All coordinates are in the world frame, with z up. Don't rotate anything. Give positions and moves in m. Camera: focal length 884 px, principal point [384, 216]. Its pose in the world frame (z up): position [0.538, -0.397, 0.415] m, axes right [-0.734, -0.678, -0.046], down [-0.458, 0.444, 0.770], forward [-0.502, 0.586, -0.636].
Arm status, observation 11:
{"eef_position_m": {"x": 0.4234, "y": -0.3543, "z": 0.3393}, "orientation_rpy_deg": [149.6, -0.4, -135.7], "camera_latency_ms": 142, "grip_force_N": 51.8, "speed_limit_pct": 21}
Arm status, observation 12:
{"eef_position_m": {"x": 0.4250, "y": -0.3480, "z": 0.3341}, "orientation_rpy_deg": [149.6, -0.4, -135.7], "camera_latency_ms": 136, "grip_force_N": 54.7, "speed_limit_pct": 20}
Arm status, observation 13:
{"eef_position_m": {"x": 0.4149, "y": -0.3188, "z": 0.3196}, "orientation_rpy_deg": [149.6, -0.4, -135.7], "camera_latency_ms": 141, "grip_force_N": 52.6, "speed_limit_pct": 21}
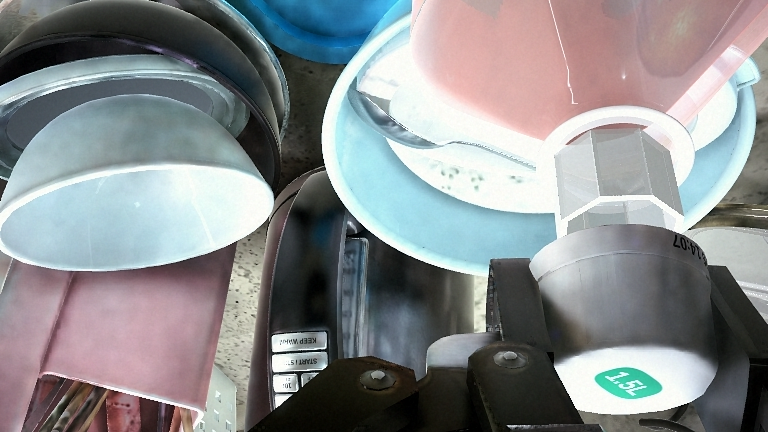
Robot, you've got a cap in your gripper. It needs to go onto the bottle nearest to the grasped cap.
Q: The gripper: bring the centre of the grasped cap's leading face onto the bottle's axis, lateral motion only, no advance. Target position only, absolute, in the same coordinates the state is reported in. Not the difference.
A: {"x": 0.4042, "y": -0.3144, "z": 0.3196}

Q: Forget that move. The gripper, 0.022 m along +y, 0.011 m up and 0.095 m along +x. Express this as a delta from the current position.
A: {"x": 0.0950, "y": 0.0220, "z": 0.0110}
